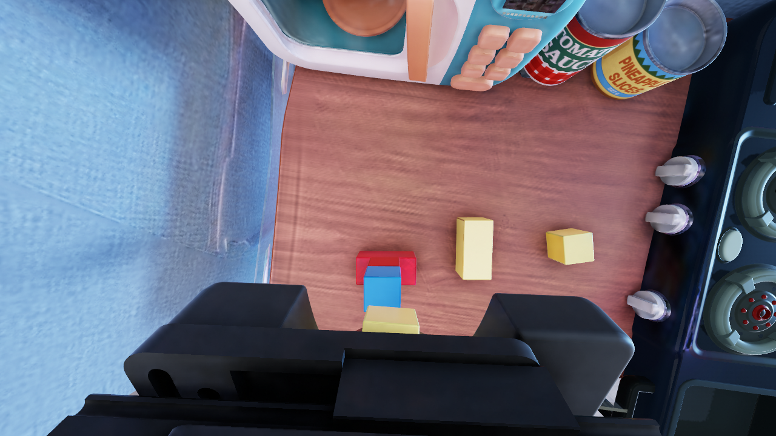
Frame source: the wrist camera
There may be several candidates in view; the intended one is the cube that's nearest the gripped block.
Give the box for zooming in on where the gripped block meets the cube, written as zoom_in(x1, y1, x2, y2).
zoom_in(310, 250, 450, 390)
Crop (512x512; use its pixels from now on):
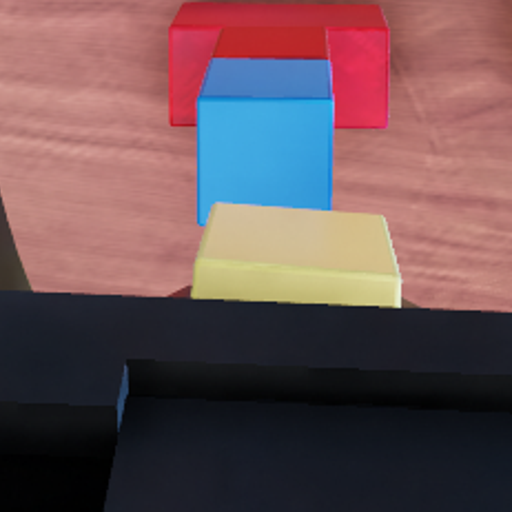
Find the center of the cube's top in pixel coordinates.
[264, 163]
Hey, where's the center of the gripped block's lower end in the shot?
[291, 291]
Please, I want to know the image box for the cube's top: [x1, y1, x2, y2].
[195, 96, 334, 230]
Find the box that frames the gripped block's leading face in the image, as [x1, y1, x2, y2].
[197, 200, 385, 382]
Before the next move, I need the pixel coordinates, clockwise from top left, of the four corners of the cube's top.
[195, 96], [334, 98], [332, 230], [195, 228]
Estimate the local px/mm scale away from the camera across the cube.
4.6
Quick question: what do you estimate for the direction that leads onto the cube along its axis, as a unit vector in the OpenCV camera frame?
[0.01, -0.10, 1.00]
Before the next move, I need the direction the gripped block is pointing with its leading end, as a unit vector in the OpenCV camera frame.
[0.01, 0.06, 1.00]
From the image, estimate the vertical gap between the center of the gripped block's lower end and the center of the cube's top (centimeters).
3.59
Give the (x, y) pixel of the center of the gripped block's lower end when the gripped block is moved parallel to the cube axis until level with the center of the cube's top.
[292, 200]
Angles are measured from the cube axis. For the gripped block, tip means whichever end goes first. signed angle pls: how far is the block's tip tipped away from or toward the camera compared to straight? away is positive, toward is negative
+9°
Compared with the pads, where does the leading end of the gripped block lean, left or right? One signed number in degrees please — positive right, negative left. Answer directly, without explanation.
0
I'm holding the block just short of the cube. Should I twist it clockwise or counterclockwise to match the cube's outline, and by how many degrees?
Counterclockwise, 3 degrees.
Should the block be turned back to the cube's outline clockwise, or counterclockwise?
counterclockwise
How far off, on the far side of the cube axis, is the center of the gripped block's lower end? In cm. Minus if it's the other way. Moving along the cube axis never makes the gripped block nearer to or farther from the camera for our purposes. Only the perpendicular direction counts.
0.77
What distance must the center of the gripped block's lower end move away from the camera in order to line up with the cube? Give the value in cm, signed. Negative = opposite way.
-0.77
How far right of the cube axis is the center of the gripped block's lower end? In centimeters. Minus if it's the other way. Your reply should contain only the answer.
0.63
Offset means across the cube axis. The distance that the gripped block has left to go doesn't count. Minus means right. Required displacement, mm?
6.3 mm
